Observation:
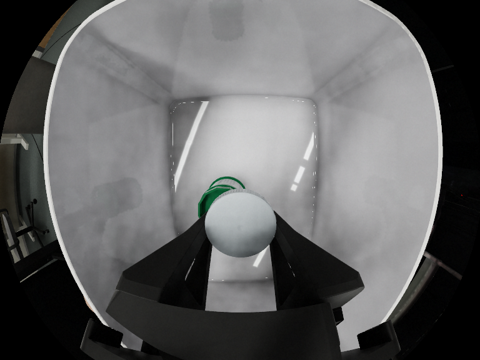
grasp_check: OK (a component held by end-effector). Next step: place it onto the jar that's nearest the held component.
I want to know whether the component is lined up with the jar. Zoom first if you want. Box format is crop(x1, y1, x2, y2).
crop(190, 140, 330, 280)
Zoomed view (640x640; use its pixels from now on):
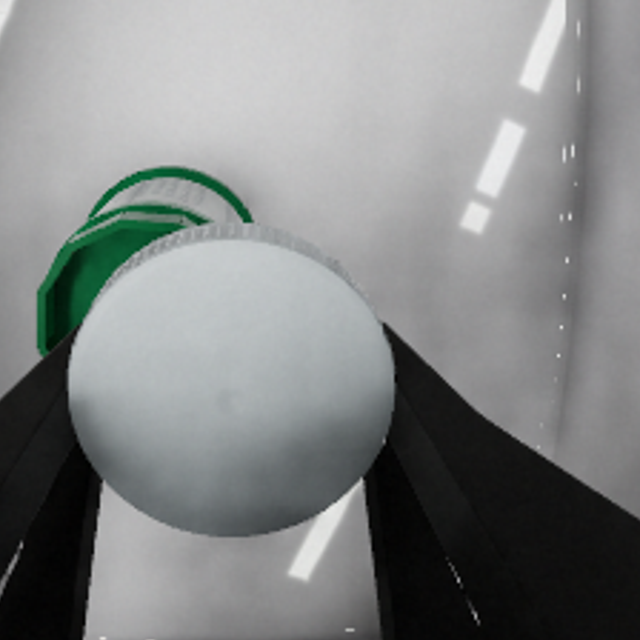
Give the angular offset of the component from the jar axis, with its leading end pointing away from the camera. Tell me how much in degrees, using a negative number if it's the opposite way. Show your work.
Leading end at (231, 374)
10 mm back along its center line: (231, 404)
If it were straight, that would be at (231, 405)
The difference has a component of 1.4 px towards the camera
At about 7.49 px/mm, that's 1.4 / 7.49 = 0.2 mm
Its back end leans asin(0.2 / 10) = 1° that way, so its leading end points away from the camera
So: +1
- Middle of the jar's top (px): (144, 329)
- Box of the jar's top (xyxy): [35, 219, 257, 430]
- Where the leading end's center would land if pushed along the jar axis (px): (232, 332)
